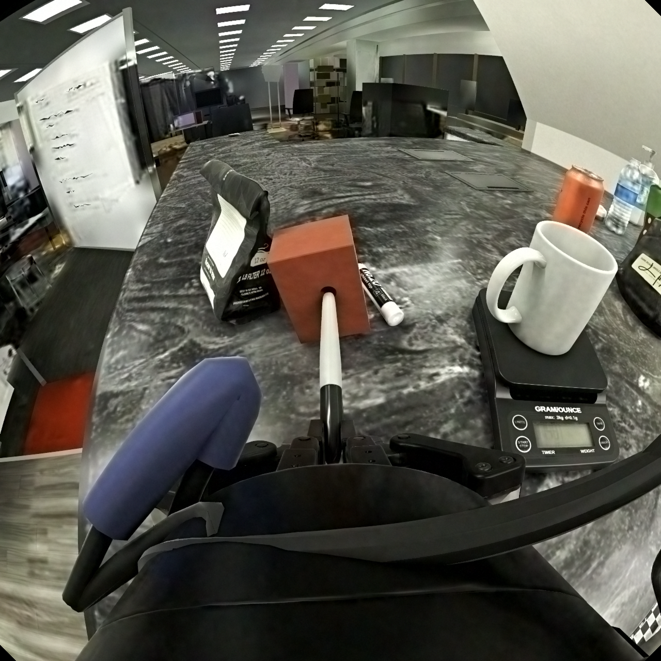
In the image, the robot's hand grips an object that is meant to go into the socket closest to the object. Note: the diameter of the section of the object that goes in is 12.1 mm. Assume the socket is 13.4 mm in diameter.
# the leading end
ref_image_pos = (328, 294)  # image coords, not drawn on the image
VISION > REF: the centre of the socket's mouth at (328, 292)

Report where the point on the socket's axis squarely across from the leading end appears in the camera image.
(328, 294)

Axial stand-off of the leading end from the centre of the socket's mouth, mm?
1.7 mm

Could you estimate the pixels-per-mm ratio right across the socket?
1.2

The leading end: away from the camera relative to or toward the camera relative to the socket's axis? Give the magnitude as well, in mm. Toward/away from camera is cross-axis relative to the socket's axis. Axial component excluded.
0.3 mm away

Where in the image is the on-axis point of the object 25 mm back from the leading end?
(329, 317)

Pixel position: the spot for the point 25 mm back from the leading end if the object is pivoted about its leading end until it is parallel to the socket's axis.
(329, 315)

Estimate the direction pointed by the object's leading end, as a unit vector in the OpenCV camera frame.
[-0.02, -0.75, 0.66]

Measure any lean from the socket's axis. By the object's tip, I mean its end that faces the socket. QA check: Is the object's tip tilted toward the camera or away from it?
The tip is tilted 4° toward the camera.

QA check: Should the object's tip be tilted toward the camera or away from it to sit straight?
The tip should be tilted 4° away from the camera.

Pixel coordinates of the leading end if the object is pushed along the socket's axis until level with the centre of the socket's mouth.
(328, 293)

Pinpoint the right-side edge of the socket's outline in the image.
(336, 292)

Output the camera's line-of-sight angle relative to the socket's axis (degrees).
38
